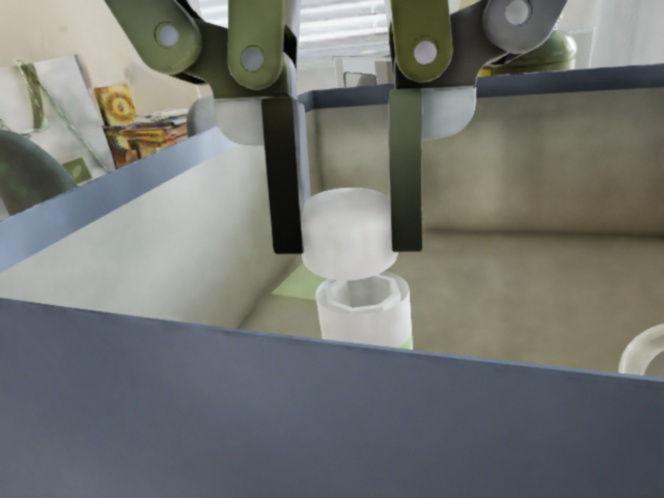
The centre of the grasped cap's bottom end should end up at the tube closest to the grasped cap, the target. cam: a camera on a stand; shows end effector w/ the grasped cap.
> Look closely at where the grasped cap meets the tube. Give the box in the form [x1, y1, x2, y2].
[230, 170, 400, 340]
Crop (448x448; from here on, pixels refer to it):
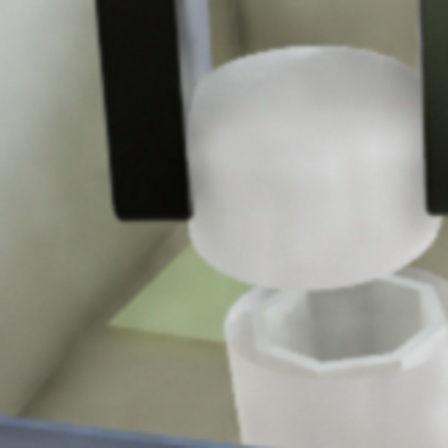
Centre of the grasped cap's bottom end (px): [314, 220]
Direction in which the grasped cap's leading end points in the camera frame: [0.10, 0.84, 0.54]
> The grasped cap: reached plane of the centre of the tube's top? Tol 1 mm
No
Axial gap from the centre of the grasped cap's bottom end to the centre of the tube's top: 8 mm
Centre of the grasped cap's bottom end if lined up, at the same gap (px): [339, 245]
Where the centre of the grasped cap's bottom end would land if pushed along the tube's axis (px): [321, 288]
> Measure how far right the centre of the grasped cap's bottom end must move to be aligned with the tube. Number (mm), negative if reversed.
+2
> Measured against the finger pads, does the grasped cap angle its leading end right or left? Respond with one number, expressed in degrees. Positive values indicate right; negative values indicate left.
+1
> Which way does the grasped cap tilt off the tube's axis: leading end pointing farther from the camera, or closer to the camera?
Farther
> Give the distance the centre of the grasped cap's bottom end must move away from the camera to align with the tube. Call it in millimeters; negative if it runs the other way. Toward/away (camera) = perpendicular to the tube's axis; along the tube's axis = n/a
-6
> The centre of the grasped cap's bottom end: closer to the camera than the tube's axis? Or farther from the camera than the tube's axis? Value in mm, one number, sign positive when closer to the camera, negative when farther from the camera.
-6
